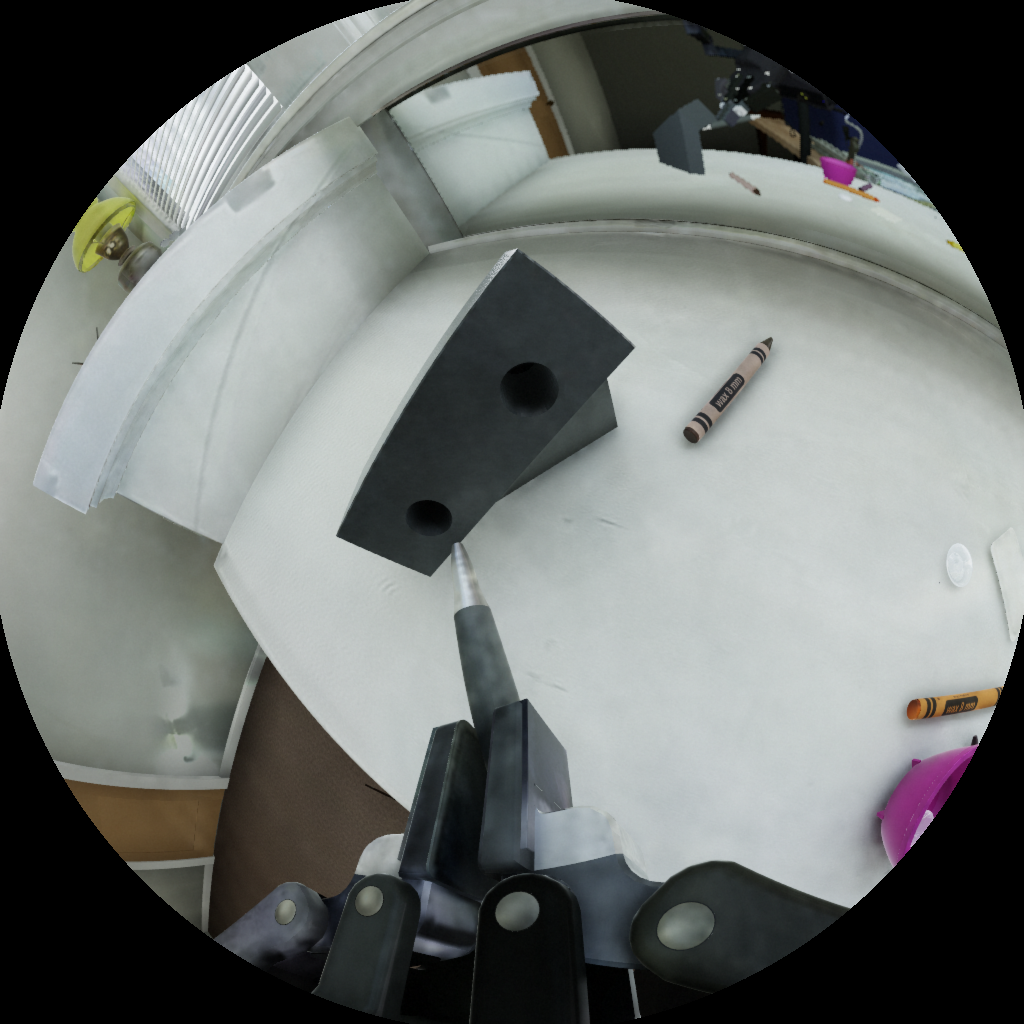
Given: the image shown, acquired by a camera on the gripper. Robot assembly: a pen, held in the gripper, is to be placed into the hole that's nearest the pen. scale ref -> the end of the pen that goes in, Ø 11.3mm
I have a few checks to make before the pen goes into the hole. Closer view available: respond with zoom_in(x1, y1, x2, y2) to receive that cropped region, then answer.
zoom_in(350, 450, 580, 680)
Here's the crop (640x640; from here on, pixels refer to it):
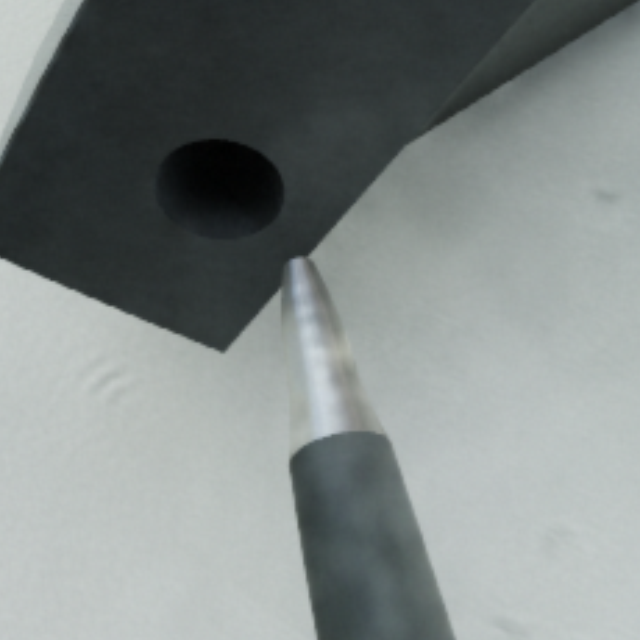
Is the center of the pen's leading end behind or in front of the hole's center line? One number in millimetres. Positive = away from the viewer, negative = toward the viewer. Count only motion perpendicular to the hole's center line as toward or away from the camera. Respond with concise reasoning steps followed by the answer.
Leading end at (298, 265), hole at (219, 191)
Gap along the axis ≈ 9.8 mm
Pushed straight in, it lands at (301, 205)
Its miss has a component of 6.2 px away from the viewer
Scale that way ≈ 6.49 px/mm
Offset = 6.2 / 6.49 = 1.0 mm
Answer: 1.0
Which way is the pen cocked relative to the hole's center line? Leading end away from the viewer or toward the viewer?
Toward
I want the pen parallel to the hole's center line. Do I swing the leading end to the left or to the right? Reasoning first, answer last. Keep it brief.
Leading end at (298, 265)
30 mm back along its center line: (355, 516)
If it were straight, that would be at (292, 504)
The difference has a component of 65.3 px to the right
At about 11.04 px/mm, that's 65.3 / 11.04 = 5.9 mm
Its rear end leans asin(5.9 / 30) = 11° that way, so its leading end points to the left
Answer: Right
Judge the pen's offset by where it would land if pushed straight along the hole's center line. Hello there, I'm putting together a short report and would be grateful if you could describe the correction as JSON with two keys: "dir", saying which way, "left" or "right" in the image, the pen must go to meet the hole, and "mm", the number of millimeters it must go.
{"dir": "left", "mm": 9.6}
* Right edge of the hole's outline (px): (284, 197)
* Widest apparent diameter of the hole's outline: 131 px
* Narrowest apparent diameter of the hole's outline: 99 px
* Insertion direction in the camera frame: [-0.08, -0.64, 0.76]
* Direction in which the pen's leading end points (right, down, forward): [-0.26, -0.72, 0.65]
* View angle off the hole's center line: 42 deg
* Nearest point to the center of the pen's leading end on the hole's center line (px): (211, 251)
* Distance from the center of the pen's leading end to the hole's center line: 9.6 mm
